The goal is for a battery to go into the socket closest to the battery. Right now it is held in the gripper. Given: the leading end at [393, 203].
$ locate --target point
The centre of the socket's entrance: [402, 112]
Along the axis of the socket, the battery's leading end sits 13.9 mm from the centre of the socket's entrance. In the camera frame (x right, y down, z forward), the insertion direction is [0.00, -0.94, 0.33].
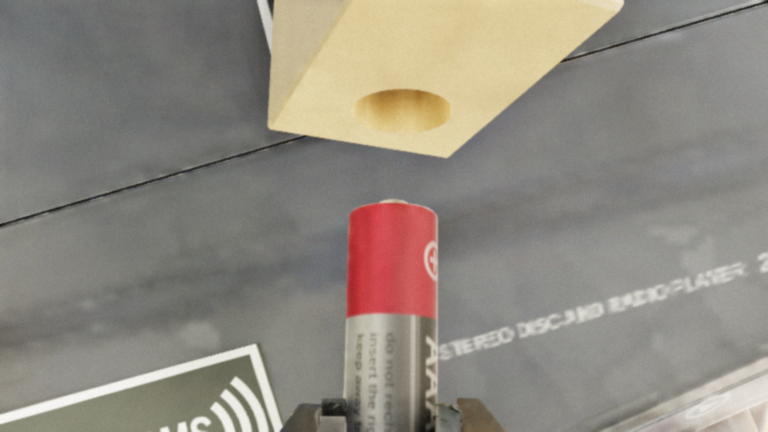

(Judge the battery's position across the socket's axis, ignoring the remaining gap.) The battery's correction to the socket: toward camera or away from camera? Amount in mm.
Away from camera, 4.6 mm.

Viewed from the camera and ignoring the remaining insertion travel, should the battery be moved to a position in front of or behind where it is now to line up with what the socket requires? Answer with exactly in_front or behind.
behind

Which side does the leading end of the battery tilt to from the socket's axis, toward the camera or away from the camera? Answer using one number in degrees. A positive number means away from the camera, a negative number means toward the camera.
-4

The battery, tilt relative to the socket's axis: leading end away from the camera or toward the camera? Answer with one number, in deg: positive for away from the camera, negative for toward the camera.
-4

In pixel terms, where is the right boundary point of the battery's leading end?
[436, 203]

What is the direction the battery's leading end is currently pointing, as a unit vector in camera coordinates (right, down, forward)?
[0.02, -0.96, 0.27]

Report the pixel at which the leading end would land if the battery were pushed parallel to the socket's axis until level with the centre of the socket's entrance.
[393, 95]
